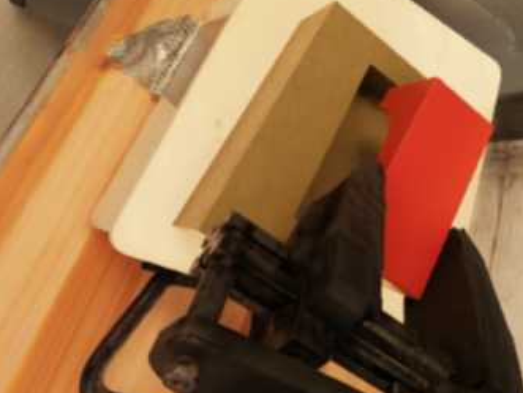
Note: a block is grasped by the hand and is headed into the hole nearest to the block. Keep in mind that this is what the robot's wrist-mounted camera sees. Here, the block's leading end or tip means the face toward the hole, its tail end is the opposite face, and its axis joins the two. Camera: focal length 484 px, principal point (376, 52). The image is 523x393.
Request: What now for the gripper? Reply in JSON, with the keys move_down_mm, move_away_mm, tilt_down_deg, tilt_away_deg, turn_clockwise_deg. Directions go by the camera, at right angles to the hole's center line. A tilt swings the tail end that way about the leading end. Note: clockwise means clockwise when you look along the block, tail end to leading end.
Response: {"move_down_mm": -8.4, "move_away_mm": 1.4, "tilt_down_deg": -2, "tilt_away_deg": 6, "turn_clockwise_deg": -3}
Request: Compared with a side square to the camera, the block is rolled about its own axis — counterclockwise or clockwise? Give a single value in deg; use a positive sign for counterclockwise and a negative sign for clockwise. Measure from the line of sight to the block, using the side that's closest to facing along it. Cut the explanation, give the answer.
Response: -29
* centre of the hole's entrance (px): (367, 156)
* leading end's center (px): (379, 179)
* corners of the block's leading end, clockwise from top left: (388, 87), (441, 131), (368, 281), (302, 237)
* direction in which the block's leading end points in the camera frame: [-0.50, 0.20, 0.85]
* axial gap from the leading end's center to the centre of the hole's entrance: 8.1 mm
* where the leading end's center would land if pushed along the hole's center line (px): (365, 179)
